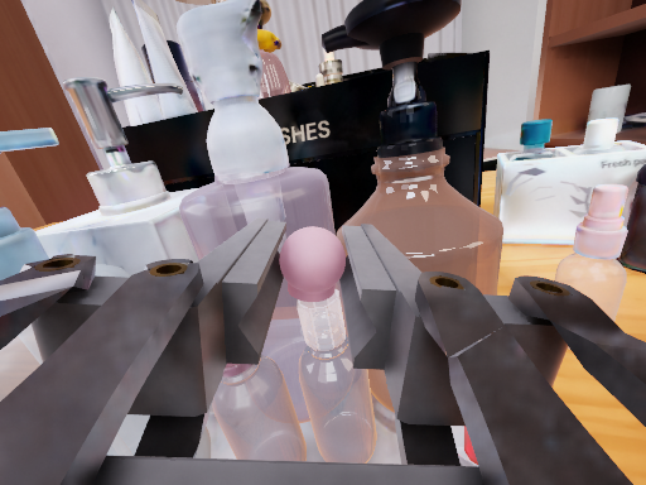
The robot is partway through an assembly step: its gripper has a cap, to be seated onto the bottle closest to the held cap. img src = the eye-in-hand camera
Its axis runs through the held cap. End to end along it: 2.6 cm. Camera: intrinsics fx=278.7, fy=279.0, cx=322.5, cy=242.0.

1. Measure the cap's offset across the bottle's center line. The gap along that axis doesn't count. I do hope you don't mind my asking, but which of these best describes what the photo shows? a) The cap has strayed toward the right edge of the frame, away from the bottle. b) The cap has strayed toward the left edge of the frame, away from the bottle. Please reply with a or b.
b
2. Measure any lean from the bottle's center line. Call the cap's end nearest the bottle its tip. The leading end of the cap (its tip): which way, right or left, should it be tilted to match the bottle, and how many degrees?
Right, 13°
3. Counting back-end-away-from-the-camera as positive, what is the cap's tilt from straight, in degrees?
-3 degrees
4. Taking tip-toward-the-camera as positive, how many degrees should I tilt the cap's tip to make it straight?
3 degrees
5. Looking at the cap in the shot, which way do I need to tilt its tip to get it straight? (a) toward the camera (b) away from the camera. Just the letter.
a
